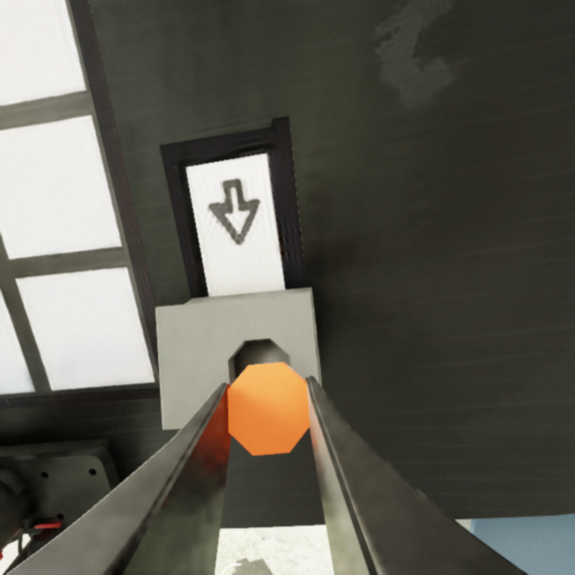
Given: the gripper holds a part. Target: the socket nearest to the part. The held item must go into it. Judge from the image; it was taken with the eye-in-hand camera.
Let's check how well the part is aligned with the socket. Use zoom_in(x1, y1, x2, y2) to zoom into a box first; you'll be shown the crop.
zoom_in(170, 300, 370, 500)
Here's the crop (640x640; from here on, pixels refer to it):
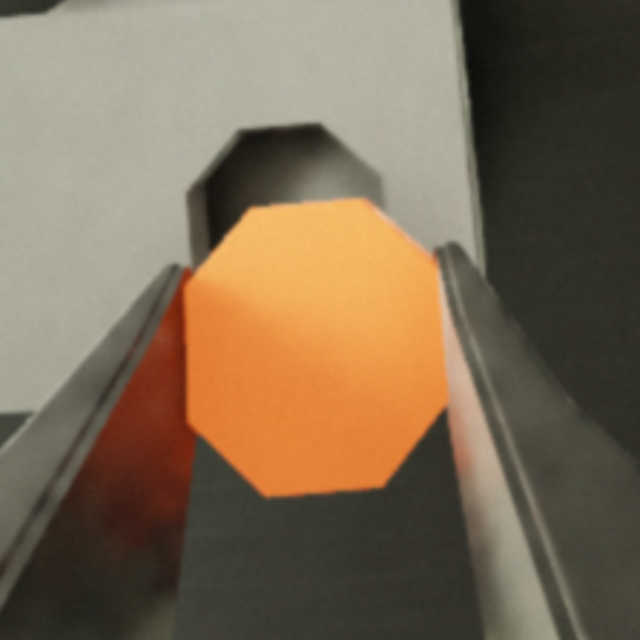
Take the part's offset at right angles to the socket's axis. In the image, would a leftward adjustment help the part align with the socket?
Yes
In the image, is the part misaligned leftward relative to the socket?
No
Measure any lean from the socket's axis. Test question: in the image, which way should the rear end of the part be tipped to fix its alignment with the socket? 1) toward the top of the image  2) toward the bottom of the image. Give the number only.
2
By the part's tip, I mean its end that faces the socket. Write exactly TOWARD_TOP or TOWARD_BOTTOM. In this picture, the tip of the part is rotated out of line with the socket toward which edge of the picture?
TOWARD_BOTTOM
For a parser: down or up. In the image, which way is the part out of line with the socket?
down
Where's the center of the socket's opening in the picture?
(286, 226)
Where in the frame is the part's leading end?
(327, 320)
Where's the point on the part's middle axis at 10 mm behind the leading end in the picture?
(321, 331)
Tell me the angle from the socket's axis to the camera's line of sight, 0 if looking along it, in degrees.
15
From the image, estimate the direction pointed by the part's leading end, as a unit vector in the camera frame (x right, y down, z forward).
[0.02, 0.23, 0.97]
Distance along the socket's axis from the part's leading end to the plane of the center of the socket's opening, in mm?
Hard to tell from nearly end-on: about 31 to 49 mm. A side view would settle it.
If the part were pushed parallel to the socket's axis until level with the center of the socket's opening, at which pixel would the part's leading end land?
(354, 259)
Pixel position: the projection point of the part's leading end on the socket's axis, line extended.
(241, 277)
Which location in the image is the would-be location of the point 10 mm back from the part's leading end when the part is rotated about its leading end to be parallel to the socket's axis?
(315, 345)
